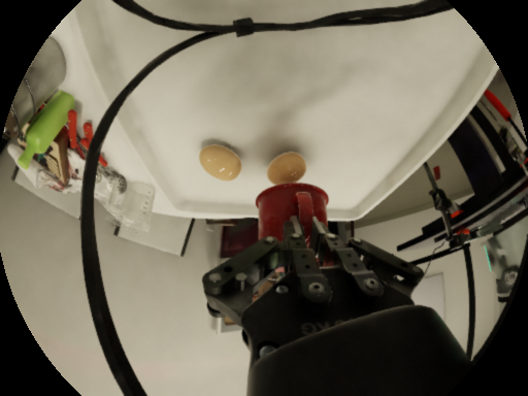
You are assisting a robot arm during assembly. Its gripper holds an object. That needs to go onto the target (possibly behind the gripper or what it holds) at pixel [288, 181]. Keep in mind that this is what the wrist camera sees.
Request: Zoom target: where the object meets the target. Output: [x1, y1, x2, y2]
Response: [240, 130, 350, 240]
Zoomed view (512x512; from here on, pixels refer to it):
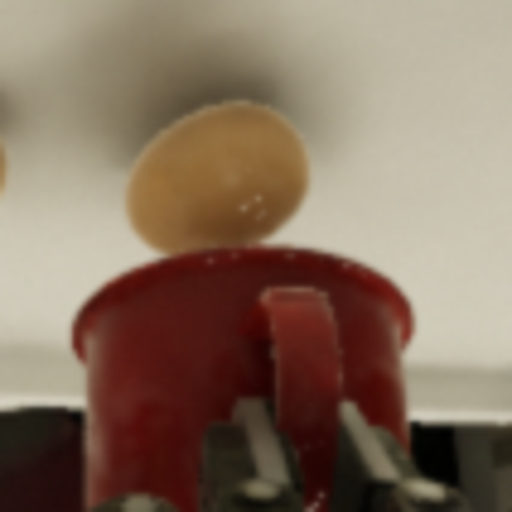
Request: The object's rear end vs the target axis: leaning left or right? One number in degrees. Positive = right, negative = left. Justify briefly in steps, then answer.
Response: Leading end at (241, 332)
10 mm back along its center line: (243, 365)
If it were straight, that would be at (243, 365)
The difference has a component of 0.1 px right
At about 3.77 px/mm, that's 0.1 / 3.77 = 0.0 mm
Its rear end leans asin(0.0 / 10) = 0° that way
So: 0
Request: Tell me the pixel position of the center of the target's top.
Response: (226, 240)
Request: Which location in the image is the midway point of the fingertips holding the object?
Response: (288, 444)
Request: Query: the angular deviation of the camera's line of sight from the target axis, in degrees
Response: 57 deg
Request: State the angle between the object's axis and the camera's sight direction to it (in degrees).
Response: 63 deg
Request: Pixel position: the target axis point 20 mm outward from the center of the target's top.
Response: (229, 300)
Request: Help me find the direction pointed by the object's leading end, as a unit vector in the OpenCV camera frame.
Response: [0.02, -0.88, 0.48]
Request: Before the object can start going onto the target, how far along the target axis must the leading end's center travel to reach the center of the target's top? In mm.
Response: 30.9 mm
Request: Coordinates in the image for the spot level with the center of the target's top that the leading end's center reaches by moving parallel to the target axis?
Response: (236, 237)
